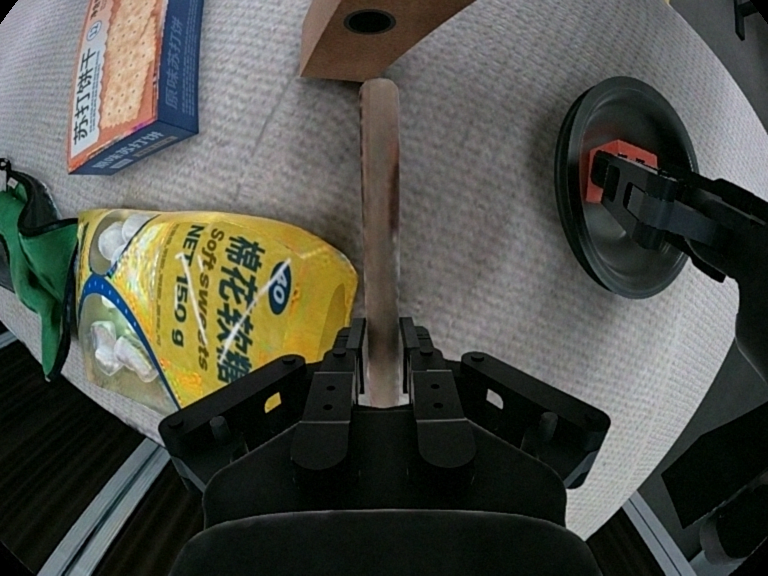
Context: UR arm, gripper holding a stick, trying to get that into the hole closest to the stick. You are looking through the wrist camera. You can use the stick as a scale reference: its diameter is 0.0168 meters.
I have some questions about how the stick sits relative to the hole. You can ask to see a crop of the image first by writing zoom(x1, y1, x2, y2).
zoom(230, 0, 530, 300)
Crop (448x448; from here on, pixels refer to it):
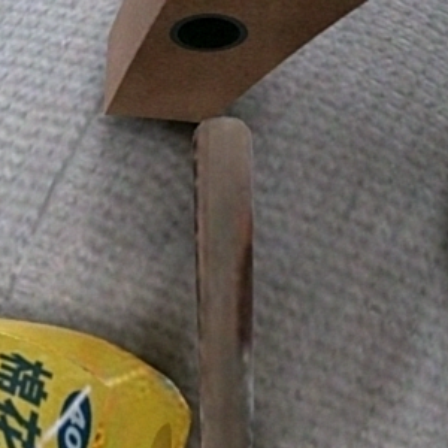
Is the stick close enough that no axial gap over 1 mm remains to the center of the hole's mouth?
No
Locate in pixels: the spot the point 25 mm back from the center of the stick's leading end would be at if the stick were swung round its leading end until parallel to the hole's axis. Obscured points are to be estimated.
(222, 203)
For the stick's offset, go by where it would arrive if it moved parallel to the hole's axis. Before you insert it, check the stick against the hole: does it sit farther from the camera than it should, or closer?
Farther
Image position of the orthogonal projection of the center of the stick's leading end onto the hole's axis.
(208, 111)
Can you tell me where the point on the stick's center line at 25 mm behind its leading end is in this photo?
(223, 205)
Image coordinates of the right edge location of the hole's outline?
(240, 33)
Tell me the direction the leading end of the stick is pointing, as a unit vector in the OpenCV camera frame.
[-0.01, -0.93, -0.36]
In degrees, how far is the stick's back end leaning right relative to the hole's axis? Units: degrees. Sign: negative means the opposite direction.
0
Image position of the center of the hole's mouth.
(208, 33)
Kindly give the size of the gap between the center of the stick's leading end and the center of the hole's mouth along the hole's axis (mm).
26
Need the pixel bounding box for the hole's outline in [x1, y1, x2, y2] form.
[177, 17, 240, 48]
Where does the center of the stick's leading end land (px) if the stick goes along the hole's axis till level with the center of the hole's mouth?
(221, 47)
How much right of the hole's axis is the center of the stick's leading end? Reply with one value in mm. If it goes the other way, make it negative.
+4
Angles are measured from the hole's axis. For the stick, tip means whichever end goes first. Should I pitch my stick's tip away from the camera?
Yes.
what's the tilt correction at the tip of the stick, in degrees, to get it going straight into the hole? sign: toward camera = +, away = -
-7°
